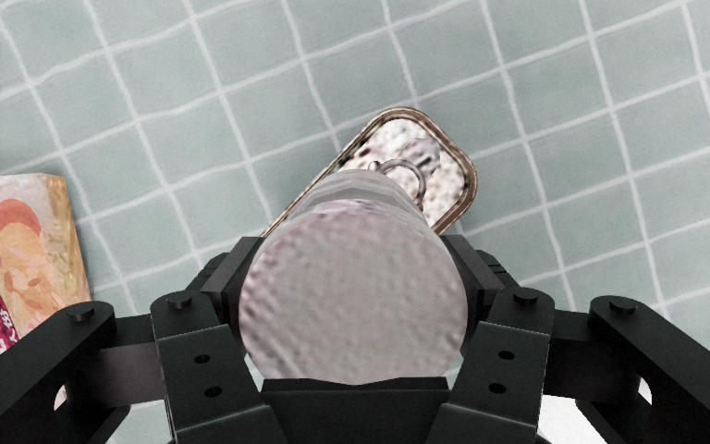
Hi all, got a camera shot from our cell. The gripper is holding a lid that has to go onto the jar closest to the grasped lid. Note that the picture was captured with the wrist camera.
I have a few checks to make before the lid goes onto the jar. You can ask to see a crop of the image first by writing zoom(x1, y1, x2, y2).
zoom(160, 100, 490, 430)
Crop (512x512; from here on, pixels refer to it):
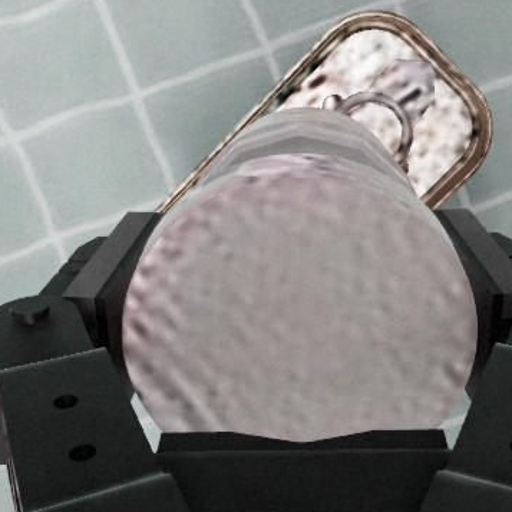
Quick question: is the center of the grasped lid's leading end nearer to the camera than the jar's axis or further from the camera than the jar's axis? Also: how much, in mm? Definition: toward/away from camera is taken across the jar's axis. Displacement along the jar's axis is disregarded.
2 mm further
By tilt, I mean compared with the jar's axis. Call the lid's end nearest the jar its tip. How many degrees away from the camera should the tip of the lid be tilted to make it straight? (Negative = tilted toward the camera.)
8°
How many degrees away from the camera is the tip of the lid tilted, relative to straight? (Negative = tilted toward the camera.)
-8°
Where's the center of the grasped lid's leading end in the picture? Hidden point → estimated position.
(299, 310)
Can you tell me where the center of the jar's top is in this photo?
(303, 251)
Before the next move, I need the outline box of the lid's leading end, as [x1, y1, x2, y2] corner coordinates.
[133, 152, 464, 448]
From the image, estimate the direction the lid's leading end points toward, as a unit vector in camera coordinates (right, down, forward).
[-0.01, -0.34, 0.94]
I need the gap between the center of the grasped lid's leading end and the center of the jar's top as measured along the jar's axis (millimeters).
27
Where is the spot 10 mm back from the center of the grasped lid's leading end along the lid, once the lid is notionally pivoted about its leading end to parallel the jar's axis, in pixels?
(297, 333)
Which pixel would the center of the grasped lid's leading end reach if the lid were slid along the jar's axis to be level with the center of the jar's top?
(302, 262)
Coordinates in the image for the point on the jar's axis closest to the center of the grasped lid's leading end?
(299, 298)
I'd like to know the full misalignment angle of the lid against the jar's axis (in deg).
8
